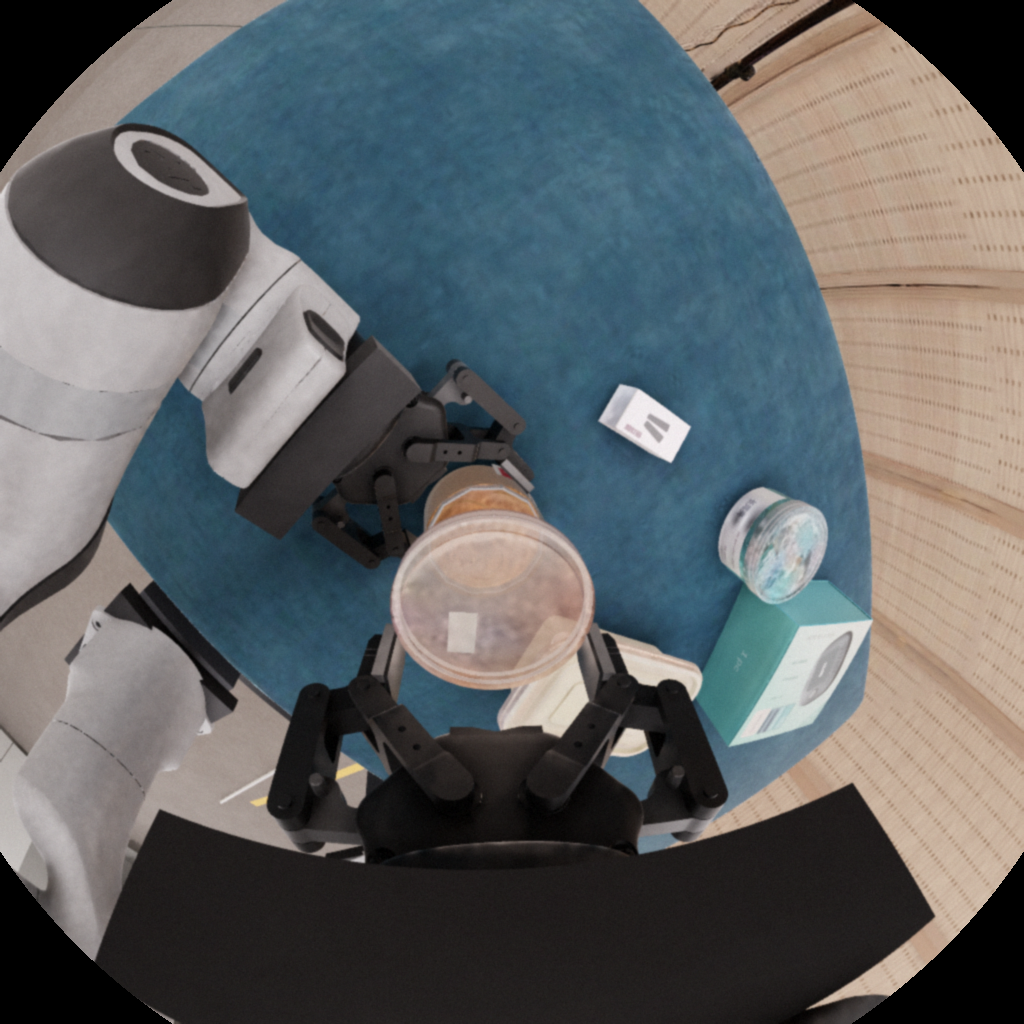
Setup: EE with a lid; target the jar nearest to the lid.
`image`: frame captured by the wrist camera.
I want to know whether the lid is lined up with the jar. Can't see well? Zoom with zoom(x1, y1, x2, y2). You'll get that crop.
zoom(330, 370, 710, 750)
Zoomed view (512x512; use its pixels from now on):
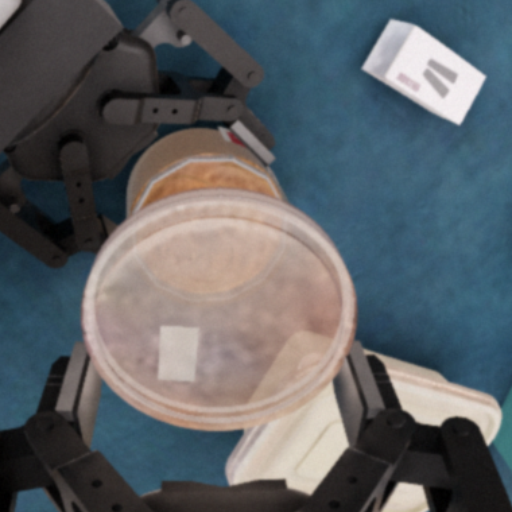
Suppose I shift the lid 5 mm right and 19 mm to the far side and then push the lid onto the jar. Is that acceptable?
No. Swing the lid's tail end 6.0 deg right, pivoting on its leading end. Then make that move, and push it straight on.
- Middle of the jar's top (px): (210, 233)
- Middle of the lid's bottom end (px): (218, 312)
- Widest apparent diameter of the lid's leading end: 264 px
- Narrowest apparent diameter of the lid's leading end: 223 px
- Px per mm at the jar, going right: 2.0
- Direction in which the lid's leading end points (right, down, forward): [-0.06, -0.35, 0.93]
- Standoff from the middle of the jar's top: 99 mm
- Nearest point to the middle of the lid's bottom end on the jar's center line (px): (244, 351)
